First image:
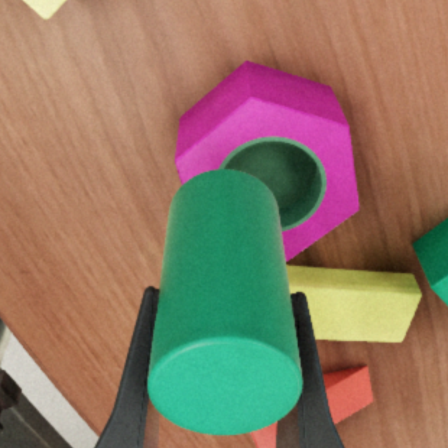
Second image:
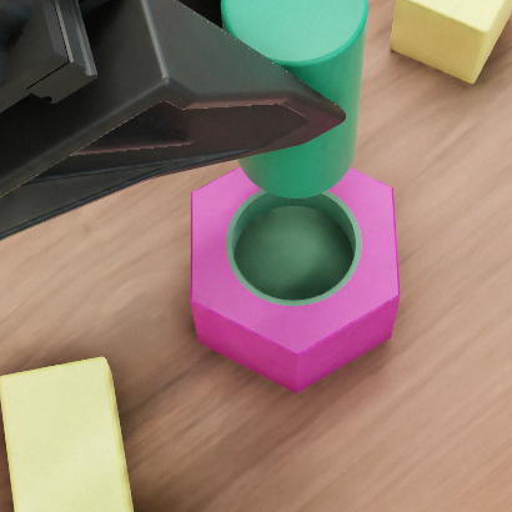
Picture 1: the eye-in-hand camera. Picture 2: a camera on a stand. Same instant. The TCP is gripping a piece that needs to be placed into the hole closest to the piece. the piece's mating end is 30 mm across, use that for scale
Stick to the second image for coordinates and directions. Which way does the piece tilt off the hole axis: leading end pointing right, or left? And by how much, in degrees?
0.7 degrees left

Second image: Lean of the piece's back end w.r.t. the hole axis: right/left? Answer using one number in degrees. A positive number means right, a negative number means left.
0.7

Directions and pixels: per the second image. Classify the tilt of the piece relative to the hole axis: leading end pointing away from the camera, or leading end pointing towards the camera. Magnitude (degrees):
0.4 degrees towards

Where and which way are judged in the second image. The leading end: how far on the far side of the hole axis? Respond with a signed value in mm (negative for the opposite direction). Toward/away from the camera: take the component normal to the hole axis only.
15.8

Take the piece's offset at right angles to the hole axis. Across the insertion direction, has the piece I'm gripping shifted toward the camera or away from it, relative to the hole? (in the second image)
It has shifted away from the camera.
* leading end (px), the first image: (223,215)
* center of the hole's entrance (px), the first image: (270,187)
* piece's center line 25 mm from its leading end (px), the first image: (224,273)
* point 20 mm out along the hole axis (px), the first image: (276,224)
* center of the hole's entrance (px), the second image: (293,242)
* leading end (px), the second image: (295,145)
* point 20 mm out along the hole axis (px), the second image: (294,209)
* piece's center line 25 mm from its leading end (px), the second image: (297,92)
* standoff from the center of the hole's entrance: 23.5 mm
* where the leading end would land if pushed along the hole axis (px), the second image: (294,188)
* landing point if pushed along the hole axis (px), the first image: (222,172)
